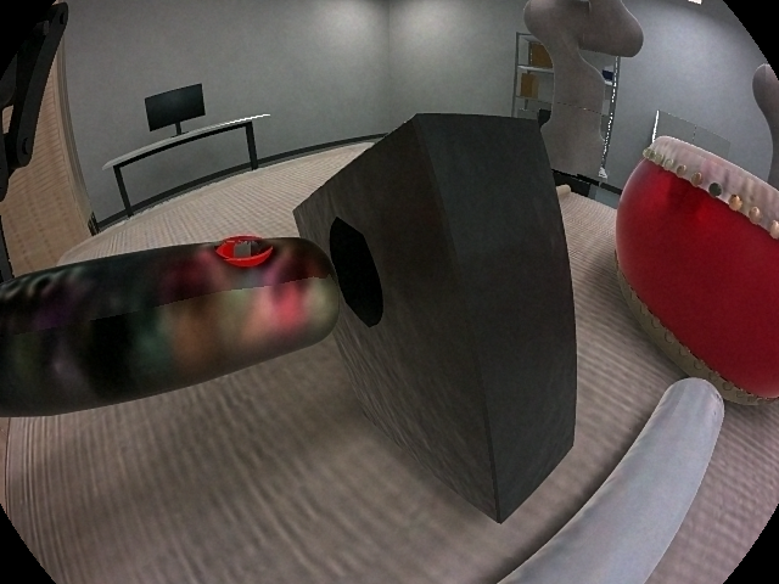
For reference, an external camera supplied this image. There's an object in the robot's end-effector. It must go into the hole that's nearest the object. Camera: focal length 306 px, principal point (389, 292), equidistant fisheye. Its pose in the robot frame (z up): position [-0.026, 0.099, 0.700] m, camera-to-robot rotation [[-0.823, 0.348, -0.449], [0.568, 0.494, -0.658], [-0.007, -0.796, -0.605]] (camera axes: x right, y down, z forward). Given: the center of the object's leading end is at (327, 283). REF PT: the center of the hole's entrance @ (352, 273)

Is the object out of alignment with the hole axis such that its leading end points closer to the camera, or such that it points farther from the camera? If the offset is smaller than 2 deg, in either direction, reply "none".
Farther

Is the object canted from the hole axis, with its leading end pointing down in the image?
Yes

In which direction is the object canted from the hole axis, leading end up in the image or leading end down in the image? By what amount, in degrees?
Down, 7 deg

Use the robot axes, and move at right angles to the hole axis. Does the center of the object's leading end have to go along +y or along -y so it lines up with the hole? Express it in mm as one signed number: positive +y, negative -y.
-0.1

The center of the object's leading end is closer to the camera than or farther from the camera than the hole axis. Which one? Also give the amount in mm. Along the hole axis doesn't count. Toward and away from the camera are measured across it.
Closer, 0.2 mm

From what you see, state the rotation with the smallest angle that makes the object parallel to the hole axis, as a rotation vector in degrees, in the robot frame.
[0, 10, -3]

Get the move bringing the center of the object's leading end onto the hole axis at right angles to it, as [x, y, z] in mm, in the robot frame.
[0.0, -0.1, -0.2]

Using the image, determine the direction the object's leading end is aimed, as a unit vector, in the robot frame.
[-0.98, -0.05, -0.18]

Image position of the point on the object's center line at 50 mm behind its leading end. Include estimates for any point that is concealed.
(128, 334)

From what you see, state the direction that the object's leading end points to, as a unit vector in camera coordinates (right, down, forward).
[0.78, -0.22, 0.58]

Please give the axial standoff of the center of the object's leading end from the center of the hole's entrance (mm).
7.4 mm

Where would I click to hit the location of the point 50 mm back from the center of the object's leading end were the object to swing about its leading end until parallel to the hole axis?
(144, 357)

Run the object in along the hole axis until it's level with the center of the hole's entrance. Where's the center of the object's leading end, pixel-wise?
(353, 273)
